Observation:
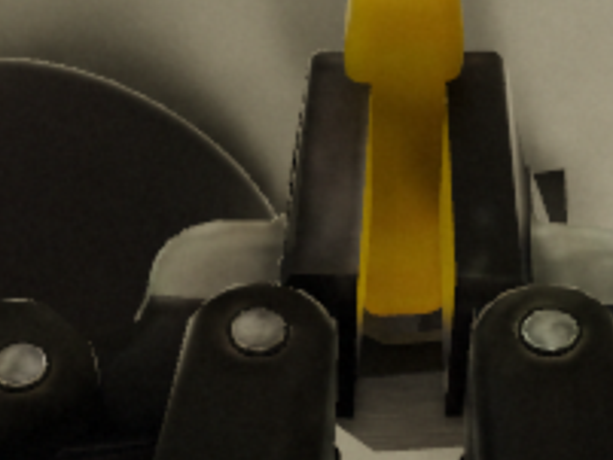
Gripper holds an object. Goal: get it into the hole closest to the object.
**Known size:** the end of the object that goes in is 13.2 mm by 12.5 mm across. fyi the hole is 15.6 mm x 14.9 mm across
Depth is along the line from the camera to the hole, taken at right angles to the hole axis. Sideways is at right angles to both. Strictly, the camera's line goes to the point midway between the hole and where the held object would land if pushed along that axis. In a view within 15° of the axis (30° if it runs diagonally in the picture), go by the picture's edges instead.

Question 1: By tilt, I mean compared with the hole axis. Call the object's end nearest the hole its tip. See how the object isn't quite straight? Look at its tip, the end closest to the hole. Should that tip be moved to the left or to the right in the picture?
Right
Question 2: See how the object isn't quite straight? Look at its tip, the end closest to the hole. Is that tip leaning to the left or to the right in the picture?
Left
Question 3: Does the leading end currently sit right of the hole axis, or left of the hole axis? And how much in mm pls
3.1 mm left
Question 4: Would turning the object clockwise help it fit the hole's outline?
Yes.
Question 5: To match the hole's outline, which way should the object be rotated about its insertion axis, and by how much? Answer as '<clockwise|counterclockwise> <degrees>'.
clockwise 4
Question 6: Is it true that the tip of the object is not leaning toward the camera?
No
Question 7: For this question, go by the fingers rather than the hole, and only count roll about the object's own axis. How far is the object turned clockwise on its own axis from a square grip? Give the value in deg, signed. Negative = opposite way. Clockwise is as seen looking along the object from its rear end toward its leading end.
-2
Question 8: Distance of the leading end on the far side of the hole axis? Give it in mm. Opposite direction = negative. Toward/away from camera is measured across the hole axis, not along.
-0.4
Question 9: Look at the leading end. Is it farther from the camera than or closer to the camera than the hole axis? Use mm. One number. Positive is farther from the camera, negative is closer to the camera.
-0.4
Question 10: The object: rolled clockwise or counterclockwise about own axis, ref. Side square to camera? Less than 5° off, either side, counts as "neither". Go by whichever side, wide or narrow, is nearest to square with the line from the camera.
neither
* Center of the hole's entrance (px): [421, 281]
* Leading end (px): [401, 292]
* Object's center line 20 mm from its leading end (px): [402, 189]
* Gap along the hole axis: 1.6 mm
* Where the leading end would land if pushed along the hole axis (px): [404, 296]
